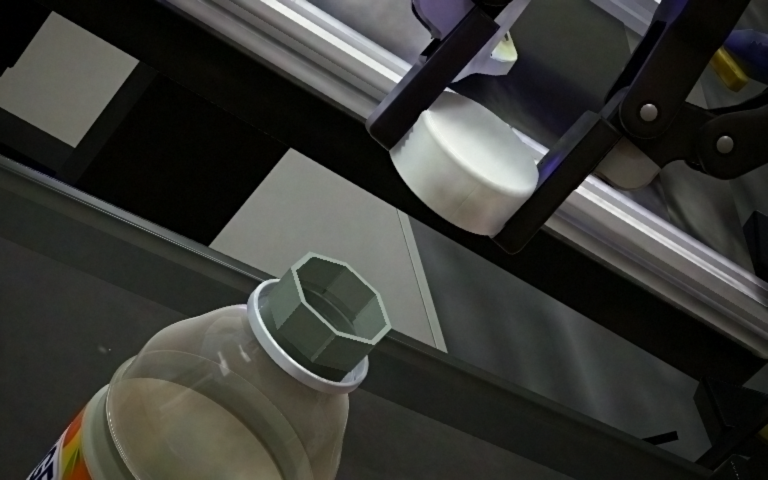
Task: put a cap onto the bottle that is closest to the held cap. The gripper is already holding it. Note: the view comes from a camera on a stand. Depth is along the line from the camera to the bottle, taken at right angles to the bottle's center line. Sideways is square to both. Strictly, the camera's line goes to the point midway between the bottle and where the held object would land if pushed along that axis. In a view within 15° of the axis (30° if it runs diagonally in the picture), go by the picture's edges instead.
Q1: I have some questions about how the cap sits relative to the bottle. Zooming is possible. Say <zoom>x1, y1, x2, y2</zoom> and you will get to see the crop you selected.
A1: <zoom>230, 0, 610, 380</zoom>
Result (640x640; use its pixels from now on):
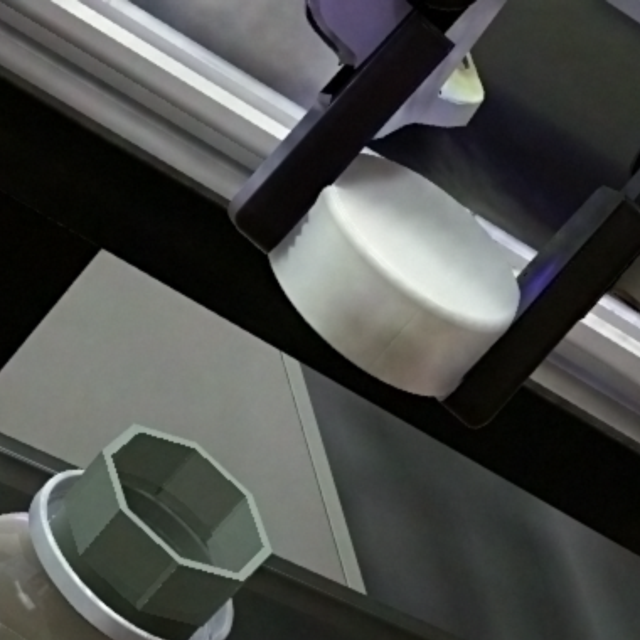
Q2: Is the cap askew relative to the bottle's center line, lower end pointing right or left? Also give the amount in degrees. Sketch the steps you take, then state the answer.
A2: Lower end at (366, 305)
10 mm back along its center line: (409, 255)
If it were straight, that would be at (410, 257)
The difference has a component of 1.5 px left
At about 7.34 px/mm, that's 1.5 / 7.34 = 0.2 mm
Its top leans asin(0.2 / 10) = 1° that way, so its lower end points right
Final answer: 1° right
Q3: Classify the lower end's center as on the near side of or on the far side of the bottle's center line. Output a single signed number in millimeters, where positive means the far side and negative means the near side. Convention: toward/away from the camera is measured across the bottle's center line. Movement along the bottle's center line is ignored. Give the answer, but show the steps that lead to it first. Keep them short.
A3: Lower end at (366, 305), bottle at (189, 501)
Gap along the axis ≈ 35.0 mm
Pushed straight on, it lands at (219, 468)
Its miss has a component of 44.1 px to the far side
Scale that way ≈ 3.62 px/mm
Offset = 44.1 / 3.62 = 12.2 mm
Final answer: 12.2
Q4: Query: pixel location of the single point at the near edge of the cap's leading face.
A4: (329, 346)
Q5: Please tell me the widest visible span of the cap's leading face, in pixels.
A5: 247
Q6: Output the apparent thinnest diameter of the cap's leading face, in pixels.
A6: 106
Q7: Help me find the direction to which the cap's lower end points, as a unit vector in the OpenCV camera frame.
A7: [-0.58, 0.67, 0.47]
